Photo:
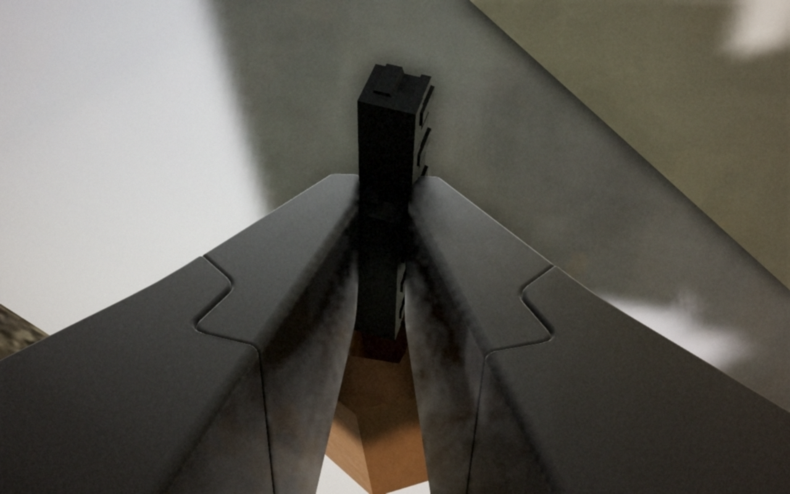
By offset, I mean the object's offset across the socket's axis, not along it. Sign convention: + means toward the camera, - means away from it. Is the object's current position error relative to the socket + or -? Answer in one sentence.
The error is -.

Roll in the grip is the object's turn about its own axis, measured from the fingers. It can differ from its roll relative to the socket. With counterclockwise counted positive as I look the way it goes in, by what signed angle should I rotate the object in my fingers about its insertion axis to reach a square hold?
16°

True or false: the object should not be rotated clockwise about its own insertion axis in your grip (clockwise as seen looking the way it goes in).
True

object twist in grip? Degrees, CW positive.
+16°

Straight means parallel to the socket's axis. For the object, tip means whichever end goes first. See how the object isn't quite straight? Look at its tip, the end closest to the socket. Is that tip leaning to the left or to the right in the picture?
Left

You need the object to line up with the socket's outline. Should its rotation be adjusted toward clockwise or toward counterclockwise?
It should be adjusted toward counterclockwise.

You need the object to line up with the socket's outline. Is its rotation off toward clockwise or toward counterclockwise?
It's off toward clockwise.

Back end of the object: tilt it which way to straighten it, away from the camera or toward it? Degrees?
Away from the camera, 6°

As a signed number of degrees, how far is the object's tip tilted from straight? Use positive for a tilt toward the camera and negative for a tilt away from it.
-6°

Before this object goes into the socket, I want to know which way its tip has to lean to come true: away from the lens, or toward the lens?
Toward the lens
